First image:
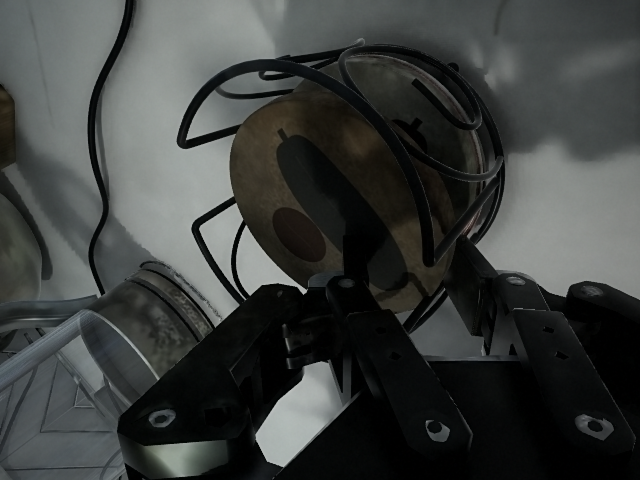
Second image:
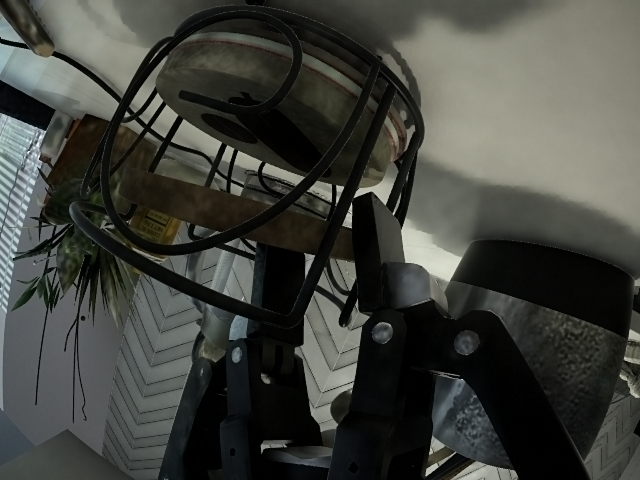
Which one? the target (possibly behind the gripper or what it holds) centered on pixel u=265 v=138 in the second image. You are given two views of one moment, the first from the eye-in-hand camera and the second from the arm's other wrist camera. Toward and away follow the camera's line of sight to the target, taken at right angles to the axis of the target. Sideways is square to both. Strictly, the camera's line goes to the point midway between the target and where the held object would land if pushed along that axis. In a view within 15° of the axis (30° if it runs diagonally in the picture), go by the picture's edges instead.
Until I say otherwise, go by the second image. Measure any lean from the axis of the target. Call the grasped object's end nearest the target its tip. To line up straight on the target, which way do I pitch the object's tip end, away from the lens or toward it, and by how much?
Away from the lens, 3°
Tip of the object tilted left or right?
Left
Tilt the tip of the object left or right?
Right
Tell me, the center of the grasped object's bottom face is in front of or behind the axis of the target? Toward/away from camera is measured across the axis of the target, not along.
In front
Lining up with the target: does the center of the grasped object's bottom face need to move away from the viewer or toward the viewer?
Away
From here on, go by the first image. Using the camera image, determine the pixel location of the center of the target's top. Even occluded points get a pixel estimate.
[359, 178]
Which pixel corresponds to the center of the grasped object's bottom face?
[337, 209]
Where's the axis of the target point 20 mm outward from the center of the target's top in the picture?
[335, 195]
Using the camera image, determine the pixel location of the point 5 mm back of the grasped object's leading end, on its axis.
[330, 216]
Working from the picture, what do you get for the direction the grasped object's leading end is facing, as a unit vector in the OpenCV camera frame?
[0.54, -0.58, 0.61]
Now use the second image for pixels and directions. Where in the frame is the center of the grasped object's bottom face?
[250, 200]
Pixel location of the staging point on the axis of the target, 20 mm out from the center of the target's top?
[244, 183]
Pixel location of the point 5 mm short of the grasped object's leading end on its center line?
[247, 213]
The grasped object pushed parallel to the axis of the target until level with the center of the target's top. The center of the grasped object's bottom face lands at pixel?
[276, 141]
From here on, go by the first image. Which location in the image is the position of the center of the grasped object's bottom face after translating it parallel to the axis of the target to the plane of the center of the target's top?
[368, 186]
